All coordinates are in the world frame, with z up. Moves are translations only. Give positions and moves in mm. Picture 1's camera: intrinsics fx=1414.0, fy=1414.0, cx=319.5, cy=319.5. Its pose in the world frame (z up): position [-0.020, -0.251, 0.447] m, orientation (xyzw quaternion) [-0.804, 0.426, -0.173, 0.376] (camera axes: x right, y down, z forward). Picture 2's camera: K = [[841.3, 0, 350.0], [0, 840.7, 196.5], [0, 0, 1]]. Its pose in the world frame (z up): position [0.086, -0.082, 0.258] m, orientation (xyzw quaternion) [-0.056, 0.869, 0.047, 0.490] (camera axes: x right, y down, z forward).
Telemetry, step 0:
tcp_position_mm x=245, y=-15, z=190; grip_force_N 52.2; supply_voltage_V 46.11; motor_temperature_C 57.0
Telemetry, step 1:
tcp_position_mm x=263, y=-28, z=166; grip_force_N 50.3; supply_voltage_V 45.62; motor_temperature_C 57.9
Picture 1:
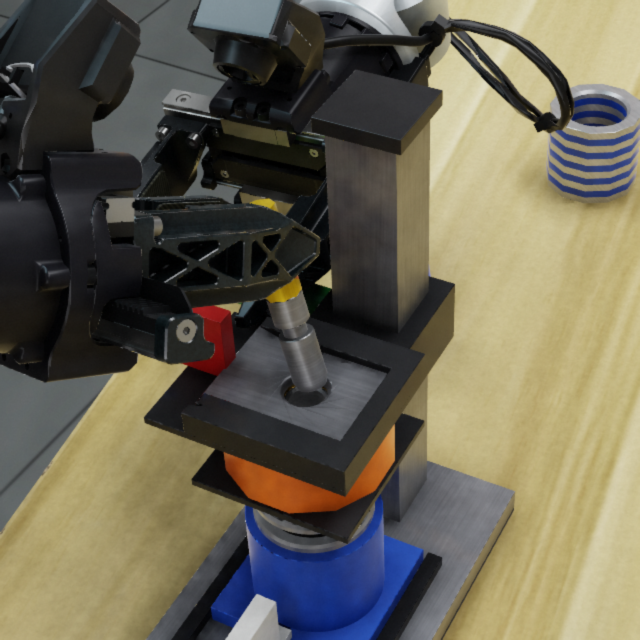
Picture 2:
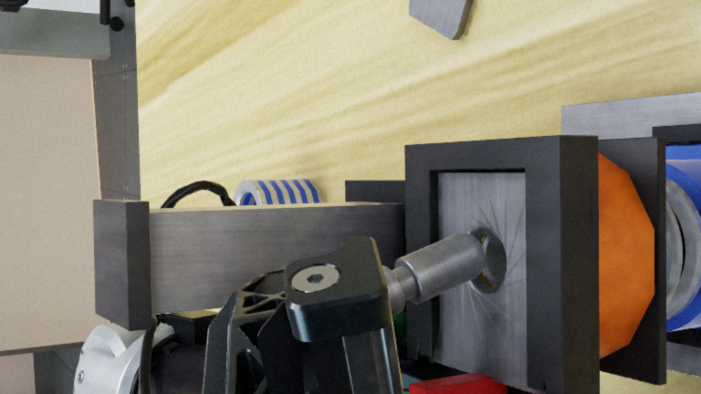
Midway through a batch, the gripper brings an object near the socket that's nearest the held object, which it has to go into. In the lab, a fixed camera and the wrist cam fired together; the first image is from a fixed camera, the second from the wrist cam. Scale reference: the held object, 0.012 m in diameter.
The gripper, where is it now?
x=263, y=-28, z=166
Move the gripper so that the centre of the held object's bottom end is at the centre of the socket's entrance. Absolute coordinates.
x=262, y=-26, z=164
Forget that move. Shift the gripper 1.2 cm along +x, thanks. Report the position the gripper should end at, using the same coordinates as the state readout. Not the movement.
x=275, y=-28, z=166
